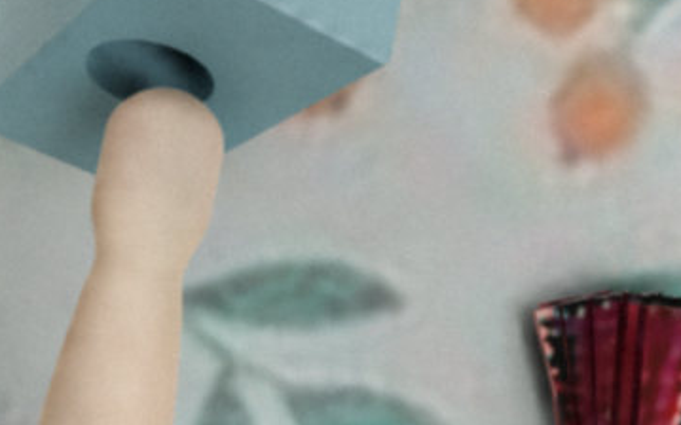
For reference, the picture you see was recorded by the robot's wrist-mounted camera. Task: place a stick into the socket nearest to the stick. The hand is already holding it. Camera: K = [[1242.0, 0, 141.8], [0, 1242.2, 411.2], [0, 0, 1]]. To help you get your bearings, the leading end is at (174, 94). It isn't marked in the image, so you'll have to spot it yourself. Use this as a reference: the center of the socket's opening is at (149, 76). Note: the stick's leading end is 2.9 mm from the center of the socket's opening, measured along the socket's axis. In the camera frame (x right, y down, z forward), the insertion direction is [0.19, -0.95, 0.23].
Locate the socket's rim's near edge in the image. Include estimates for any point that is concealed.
(155, 42)
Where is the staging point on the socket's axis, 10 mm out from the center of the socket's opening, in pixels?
(133, 148)
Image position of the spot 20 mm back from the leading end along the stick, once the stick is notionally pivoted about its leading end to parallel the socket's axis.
(142, 243)
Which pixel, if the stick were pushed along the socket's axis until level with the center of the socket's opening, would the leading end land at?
(178, 73)
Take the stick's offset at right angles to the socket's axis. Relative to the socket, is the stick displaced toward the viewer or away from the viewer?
Toward the viewer
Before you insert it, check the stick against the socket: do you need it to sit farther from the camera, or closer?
Farther
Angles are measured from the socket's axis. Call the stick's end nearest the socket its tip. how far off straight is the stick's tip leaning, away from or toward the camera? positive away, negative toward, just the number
-3°
